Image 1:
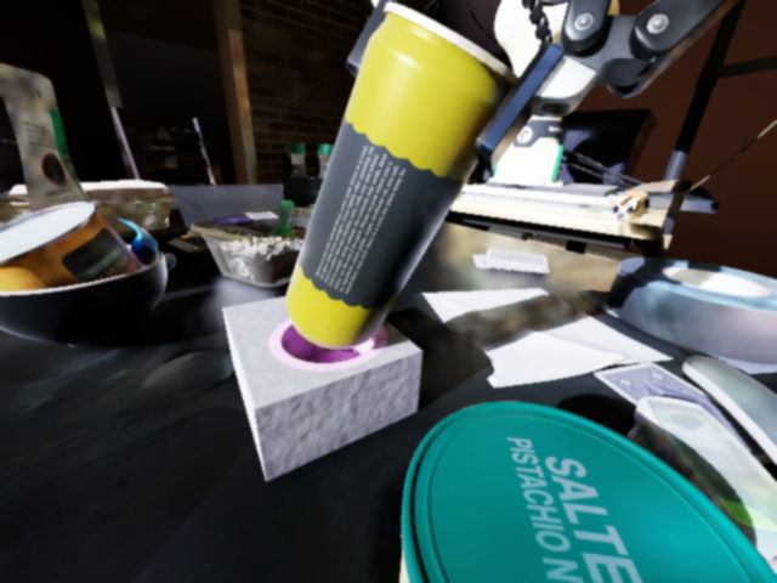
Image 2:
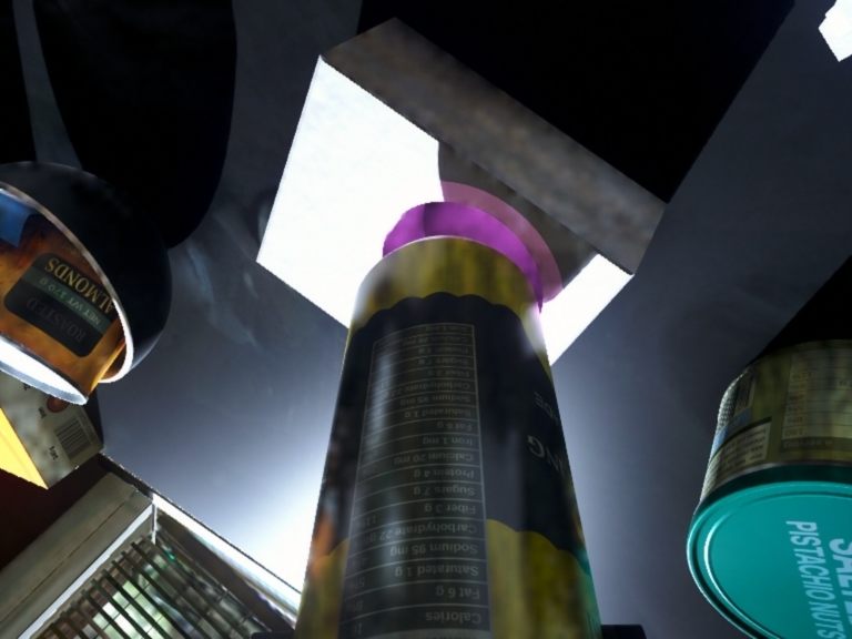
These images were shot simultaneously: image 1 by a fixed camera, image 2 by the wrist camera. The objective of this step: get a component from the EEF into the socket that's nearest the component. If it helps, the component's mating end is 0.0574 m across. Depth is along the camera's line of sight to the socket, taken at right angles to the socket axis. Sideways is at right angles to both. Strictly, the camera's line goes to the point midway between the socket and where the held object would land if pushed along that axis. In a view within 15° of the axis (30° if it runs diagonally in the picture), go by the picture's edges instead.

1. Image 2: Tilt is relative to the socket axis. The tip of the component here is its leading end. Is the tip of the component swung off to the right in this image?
No.

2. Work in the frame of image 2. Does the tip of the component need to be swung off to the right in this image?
Yes.

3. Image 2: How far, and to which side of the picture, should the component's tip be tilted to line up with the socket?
21° to the right

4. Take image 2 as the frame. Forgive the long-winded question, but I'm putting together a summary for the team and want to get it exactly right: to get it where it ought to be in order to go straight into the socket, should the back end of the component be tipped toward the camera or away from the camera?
Away

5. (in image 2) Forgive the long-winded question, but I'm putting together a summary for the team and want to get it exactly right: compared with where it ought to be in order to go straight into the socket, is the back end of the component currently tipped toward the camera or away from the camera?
Toward

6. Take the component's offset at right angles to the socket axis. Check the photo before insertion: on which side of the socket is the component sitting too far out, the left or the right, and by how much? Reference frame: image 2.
The right, 0.7 mm

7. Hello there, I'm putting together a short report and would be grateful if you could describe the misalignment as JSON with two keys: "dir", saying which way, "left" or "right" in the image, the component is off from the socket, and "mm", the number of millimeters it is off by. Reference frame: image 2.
{"dir": "right", "mm": 0.7}
